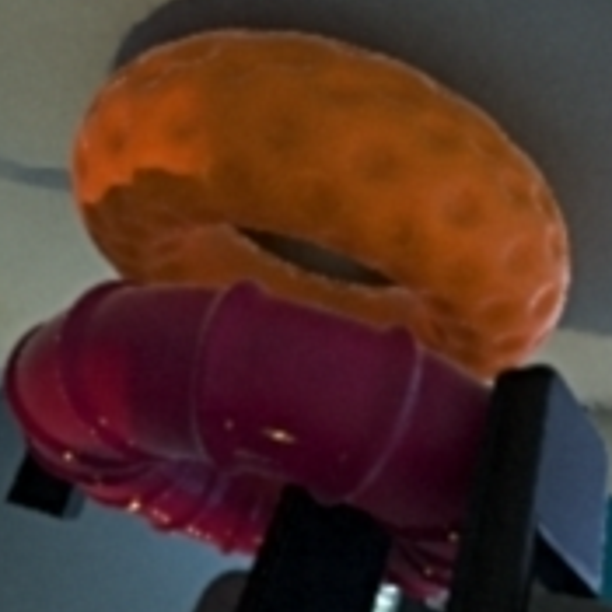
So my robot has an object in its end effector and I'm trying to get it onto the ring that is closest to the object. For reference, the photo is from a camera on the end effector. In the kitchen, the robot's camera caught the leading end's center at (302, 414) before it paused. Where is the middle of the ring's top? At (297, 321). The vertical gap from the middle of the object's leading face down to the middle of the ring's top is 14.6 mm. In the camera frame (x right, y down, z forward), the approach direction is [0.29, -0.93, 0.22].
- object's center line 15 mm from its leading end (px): (280, 486)
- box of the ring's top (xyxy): [94, 188, 505, 397]
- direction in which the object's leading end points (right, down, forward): [0.25, -0.87, 0.42]
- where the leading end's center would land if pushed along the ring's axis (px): (323, 346)
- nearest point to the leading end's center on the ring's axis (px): (273, 395)
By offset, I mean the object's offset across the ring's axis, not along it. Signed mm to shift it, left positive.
6.3 mm
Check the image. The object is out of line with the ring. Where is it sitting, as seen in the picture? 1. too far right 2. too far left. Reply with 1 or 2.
1
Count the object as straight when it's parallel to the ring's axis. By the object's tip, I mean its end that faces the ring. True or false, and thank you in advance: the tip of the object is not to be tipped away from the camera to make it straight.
True
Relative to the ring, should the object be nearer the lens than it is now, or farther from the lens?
Nearer
